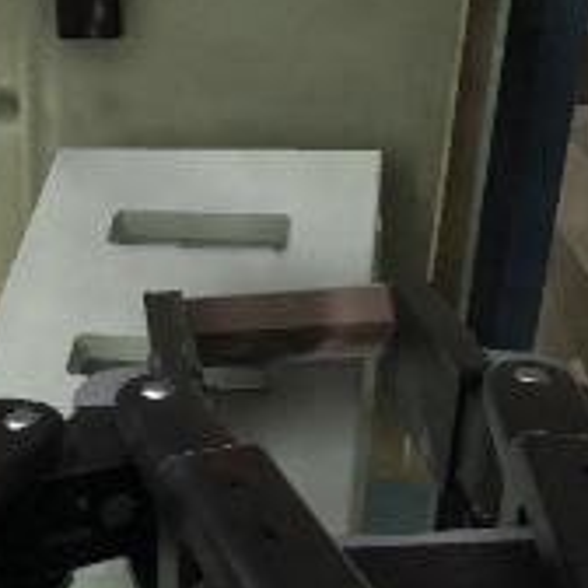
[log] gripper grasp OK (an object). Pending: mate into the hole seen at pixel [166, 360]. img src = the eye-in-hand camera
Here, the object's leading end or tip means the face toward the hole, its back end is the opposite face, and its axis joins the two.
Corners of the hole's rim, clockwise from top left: (76, 332), (272, 345), (264, 390), (63, 374)
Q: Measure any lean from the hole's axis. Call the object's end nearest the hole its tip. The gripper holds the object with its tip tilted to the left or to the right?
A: The tip is tilted to the left.
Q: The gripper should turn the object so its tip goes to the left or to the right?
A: So the tip goes to the right.
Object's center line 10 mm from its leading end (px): (287, 320)
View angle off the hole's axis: 38°
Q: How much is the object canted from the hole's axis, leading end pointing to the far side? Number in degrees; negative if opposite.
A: 16
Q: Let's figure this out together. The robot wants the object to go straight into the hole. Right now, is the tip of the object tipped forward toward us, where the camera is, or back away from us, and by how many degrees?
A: Back away from us, 16 degrees.
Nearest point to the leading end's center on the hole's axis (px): (162, 344)
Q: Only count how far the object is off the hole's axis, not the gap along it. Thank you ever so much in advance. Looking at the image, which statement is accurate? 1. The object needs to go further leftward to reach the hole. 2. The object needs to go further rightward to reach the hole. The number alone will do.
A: 1
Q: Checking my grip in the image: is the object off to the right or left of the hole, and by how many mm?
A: Right, 22 mm
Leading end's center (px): (280, 342)
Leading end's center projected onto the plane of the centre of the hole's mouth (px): (281, 358)
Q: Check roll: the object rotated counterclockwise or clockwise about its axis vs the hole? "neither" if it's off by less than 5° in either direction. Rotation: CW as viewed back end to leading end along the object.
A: Counterclockwise
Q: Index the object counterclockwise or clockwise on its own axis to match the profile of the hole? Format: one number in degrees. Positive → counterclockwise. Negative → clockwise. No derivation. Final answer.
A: -15
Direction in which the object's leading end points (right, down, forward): [0.03, 0.42, 0.91]
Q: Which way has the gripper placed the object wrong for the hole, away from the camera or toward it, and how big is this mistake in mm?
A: Toward the camera, 4 mm.
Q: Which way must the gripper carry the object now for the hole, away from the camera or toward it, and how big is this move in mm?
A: Away from the camera, 4 mm.
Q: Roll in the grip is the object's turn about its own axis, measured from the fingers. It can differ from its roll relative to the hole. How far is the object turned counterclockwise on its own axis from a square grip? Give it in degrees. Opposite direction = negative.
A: 2
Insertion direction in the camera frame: [0.19, 0.64, 0.75]
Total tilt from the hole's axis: 18°
